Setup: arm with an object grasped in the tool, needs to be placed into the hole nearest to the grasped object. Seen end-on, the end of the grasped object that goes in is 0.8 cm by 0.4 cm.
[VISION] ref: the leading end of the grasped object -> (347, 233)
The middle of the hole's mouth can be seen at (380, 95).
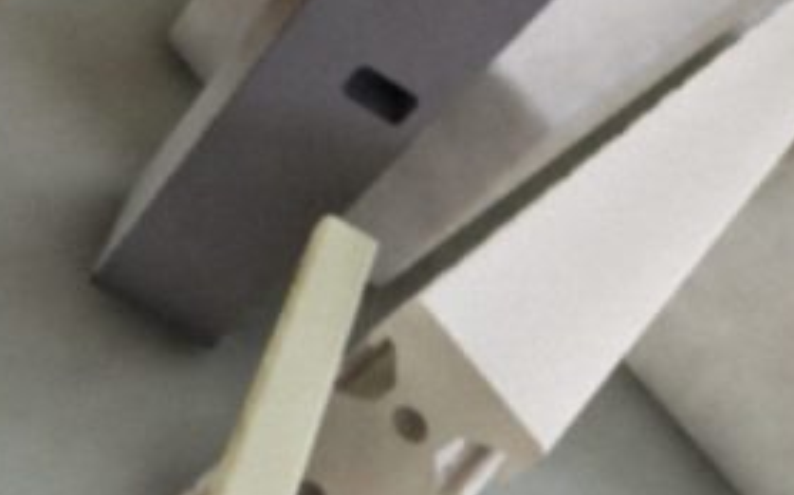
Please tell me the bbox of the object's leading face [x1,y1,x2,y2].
[314, 209, 381, 256]

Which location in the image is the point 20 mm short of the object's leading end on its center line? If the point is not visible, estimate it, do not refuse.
(303, 354)

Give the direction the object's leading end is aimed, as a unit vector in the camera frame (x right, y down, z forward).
[0.30, -0.61, 0.73]

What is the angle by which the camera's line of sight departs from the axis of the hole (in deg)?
37.1

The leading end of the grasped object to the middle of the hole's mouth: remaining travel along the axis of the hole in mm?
21.4 mm

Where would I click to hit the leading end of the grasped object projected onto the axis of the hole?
(359, 196)

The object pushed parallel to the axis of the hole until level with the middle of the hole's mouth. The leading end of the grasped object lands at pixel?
(369, 131)

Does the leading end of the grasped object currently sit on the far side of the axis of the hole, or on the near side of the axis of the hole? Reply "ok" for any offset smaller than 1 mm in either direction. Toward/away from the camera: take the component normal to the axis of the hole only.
Far side

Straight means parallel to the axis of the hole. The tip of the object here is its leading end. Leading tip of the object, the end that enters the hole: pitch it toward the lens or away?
Away

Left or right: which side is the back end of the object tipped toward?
Left

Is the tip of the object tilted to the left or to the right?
The tip is tilted to the right.

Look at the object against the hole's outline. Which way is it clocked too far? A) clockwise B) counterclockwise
B

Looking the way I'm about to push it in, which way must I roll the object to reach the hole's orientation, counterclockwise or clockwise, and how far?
Clockwise, 5.5°.

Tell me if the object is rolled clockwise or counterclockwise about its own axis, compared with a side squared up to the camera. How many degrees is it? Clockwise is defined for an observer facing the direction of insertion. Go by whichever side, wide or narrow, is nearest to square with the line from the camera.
13.6 deg clockwise
